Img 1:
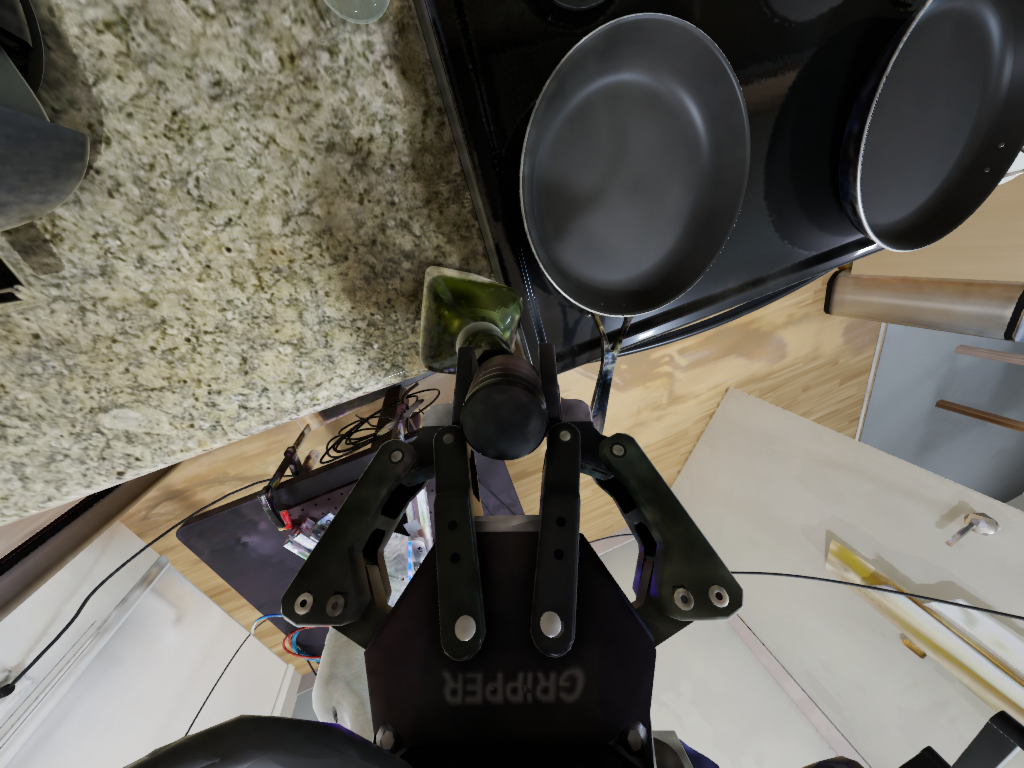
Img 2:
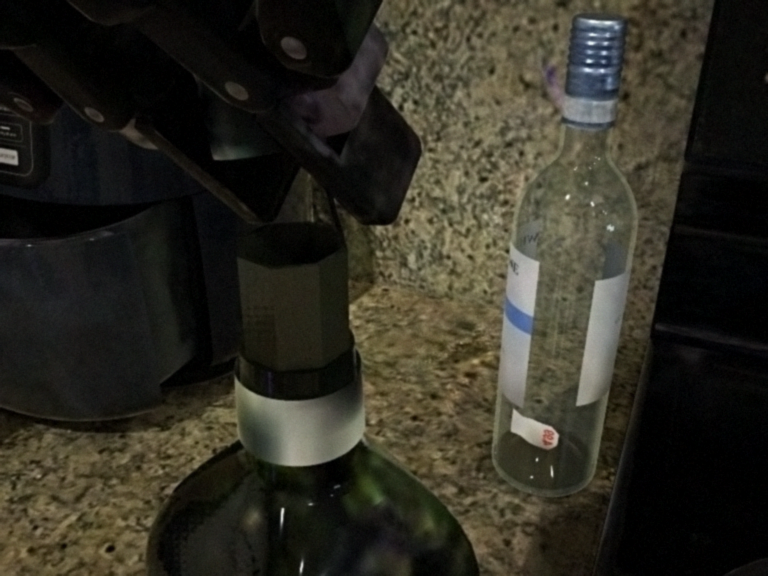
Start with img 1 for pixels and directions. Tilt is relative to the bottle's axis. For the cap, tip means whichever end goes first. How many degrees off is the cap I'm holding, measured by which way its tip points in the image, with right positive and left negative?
15°
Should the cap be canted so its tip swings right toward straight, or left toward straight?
Left
